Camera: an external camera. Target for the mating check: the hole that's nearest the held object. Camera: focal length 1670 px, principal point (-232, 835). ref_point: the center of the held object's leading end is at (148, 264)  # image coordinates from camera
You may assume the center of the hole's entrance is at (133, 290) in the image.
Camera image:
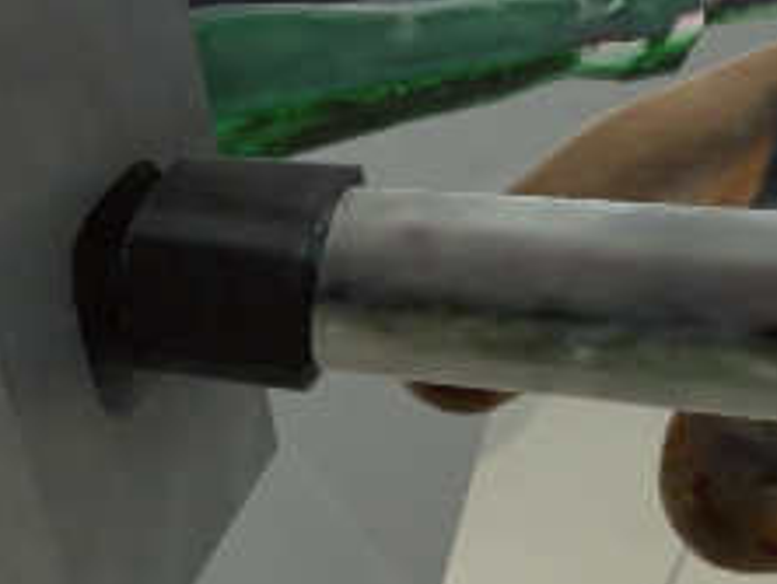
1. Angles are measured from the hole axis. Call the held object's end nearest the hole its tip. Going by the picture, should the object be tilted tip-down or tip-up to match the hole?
tip-down

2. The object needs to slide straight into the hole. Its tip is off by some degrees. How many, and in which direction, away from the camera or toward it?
6 degrees, toward the camera.

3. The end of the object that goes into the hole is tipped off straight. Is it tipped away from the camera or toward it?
toward

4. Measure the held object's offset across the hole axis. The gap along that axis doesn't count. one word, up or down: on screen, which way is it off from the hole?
up

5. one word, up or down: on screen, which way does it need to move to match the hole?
down
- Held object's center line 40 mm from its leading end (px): (734, 313)
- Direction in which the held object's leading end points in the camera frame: [-0.85, -0.24, 0.47]
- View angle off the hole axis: 63°
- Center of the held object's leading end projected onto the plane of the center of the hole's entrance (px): (127, 265)
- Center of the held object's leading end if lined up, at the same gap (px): (154, 288)
